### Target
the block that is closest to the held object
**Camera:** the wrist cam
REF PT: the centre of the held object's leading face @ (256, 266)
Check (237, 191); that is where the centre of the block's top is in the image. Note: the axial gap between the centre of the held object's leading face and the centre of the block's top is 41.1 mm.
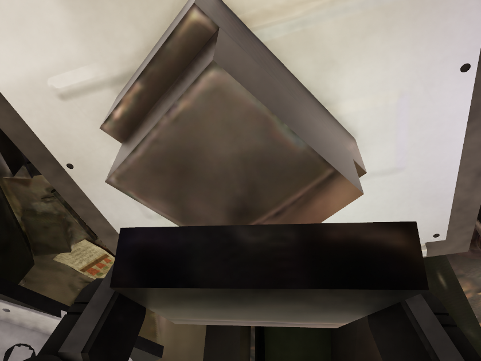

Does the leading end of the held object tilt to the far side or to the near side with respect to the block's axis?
Near side
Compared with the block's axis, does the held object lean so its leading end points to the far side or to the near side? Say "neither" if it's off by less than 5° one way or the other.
Near side
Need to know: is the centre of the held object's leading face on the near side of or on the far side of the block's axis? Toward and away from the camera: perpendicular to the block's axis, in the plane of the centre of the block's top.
Near side
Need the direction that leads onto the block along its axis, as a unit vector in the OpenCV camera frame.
[0.04, -0.72, 0.69]
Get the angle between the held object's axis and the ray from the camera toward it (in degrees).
75
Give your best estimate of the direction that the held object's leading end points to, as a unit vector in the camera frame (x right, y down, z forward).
[0.04, -0.92, 0.40]
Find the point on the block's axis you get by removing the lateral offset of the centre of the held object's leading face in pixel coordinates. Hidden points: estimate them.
(233, 269)
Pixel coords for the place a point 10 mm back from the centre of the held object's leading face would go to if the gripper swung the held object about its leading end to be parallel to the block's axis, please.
(256, 291)
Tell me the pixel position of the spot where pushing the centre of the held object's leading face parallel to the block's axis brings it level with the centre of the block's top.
(256, 188)
